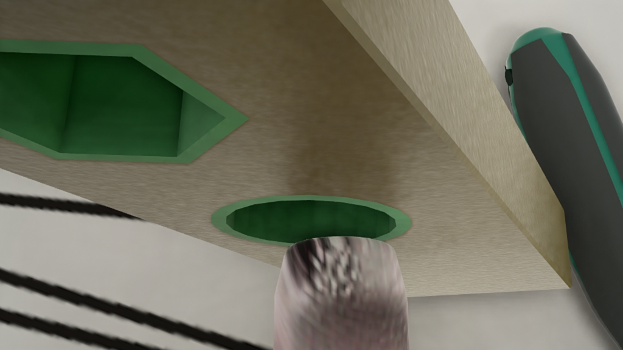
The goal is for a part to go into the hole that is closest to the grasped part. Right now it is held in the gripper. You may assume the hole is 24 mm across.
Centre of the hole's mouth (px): (310, 224)
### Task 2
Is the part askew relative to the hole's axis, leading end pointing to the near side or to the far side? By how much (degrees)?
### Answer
Near side, 1.2 degrees
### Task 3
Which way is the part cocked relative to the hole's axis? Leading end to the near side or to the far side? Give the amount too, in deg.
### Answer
Near side, 1.2 degrees
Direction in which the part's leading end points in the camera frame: [0.00, -0.95, 0.31]
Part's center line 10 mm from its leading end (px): (340, 308)
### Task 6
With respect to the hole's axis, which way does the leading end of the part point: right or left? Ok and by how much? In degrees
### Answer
Left, 1.1 degrees
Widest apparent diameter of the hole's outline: 170 px
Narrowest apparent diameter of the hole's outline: 44 px
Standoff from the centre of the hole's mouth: 0.10 cm
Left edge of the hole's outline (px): (226, 223)
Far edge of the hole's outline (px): (312, 244)
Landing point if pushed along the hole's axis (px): (340, 233)
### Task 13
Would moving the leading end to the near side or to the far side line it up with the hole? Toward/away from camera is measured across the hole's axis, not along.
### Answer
Near side
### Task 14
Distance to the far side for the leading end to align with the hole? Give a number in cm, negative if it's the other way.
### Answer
-0.48
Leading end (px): (340, 240)
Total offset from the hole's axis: 0.64 cm
